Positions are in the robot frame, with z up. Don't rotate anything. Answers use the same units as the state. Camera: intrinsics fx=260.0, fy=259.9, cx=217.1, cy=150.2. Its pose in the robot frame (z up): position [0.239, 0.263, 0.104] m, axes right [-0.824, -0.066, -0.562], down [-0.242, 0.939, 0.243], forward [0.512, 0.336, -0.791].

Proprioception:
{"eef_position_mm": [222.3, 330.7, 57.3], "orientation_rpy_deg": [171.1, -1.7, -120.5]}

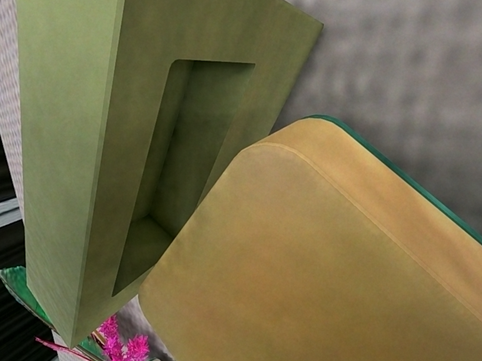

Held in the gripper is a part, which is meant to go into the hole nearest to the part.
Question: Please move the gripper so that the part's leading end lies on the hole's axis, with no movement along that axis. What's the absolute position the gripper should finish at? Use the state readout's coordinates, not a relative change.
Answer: [222.5, 331.3, 58.3]

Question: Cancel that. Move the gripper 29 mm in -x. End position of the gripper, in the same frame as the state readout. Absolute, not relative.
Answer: [193.3, 330.7, 57.3]
